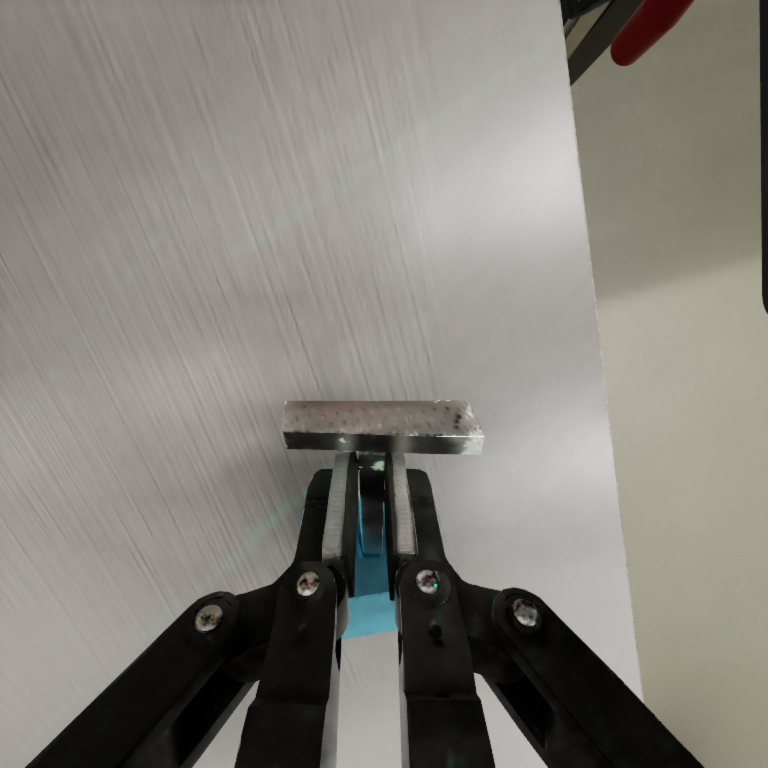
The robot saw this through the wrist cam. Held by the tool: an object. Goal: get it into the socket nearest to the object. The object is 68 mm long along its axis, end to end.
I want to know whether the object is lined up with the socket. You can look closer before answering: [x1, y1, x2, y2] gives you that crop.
[290, 440, 450, 600]
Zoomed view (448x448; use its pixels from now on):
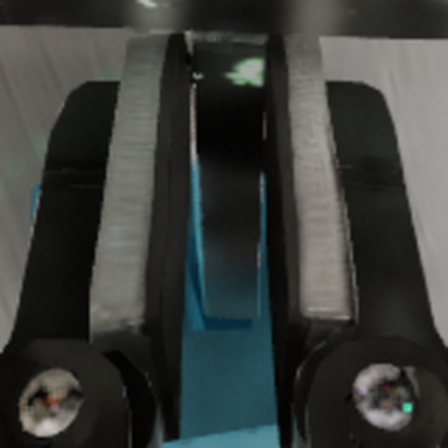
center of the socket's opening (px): [214, 280]
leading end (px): [226, 274]
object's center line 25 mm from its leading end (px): [224, 174]
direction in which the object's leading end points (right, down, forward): [-0.01, 0.78, 0.62]
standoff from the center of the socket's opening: 7.1 mm
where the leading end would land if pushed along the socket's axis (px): [231, 297]
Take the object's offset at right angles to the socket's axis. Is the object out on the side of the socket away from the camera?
No
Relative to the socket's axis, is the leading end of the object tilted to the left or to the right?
left
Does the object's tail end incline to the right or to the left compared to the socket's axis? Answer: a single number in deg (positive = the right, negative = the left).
+6
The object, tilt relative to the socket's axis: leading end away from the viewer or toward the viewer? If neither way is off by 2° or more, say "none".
none
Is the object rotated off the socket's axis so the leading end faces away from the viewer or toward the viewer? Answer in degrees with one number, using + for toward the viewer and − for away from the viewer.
+1
